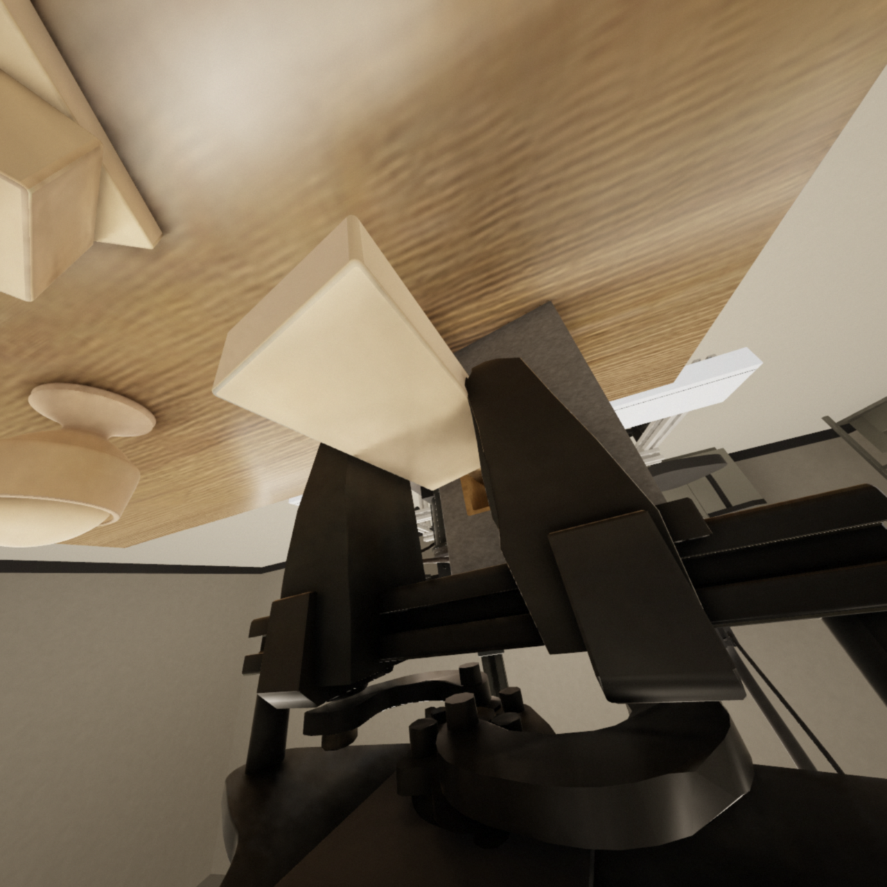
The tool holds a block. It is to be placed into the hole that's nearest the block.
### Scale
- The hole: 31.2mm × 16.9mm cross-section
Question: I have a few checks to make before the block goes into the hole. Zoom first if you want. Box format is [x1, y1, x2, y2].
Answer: [160, 160, 650, 650]
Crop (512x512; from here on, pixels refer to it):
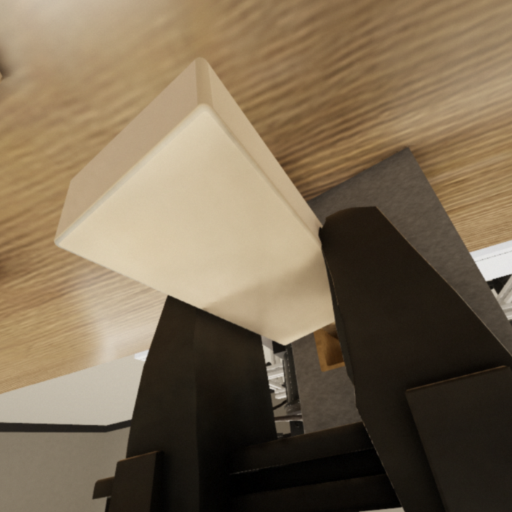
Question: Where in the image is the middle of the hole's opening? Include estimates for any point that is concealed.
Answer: [359, 334]
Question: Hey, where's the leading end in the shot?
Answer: [318, 307]
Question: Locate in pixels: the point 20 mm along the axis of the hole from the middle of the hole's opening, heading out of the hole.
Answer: [340, 318]
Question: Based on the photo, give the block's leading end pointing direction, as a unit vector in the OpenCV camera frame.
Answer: [0.48, 0.37, 0.80]
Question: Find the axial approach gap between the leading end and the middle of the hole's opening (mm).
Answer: 29 mm
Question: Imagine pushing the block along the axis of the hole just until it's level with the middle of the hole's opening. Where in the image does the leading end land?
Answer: [350, 332]
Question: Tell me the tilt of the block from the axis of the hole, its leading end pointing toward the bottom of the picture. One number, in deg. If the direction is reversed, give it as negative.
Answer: 0.2
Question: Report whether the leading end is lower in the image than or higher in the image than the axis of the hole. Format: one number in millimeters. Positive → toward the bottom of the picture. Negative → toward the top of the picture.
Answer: -1
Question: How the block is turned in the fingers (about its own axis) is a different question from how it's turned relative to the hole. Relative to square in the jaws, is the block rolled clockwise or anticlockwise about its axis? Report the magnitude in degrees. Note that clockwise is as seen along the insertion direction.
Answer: Anticlockwise, 6.5°
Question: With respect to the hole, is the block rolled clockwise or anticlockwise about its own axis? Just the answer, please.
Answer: Anticlockwise
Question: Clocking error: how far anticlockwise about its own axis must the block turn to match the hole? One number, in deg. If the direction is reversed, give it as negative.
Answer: -7.8
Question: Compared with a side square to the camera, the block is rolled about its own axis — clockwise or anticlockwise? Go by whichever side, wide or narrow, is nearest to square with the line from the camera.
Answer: Clockwise
